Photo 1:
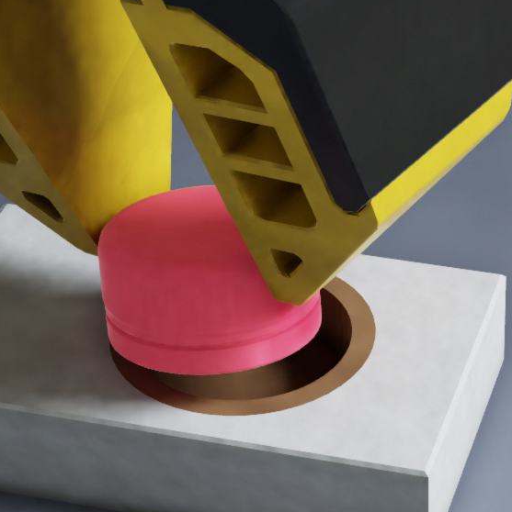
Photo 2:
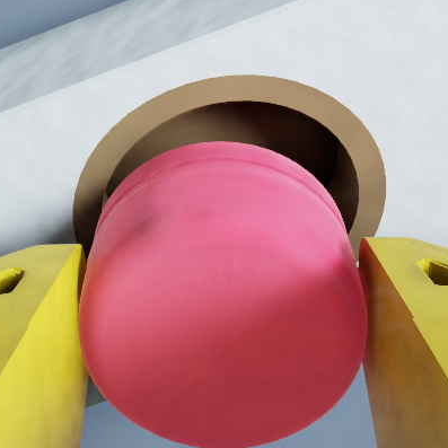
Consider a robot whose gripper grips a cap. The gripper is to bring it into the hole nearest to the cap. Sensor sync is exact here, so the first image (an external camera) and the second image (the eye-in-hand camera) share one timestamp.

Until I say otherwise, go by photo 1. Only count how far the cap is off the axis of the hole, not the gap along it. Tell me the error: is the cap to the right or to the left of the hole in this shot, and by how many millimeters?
To the left, 4.0 millimeters
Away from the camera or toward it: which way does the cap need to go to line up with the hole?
away
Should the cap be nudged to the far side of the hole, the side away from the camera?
Yes
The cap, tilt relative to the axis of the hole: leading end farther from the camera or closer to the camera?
closer
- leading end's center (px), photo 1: (215, 326)
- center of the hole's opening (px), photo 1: (243, 332)
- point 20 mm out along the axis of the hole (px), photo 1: (235, 220)
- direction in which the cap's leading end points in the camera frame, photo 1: [0.03, 0.88, 0.48]
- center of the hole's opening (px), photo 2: (231, 210)
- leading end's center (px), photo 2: (220, 252)
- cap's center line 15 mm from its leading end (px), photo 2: (222, 336)
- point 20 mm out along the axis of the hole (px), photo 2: (260, 337)
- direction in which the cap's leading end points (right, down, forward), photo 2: [0.02, -0.34, 0.94]
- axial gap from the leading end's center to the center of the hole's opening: 2.8 mm
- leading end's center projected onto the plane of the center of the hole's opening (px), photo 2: (217, 236)
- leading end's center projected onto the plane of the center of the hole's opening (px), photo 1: (216, 341)
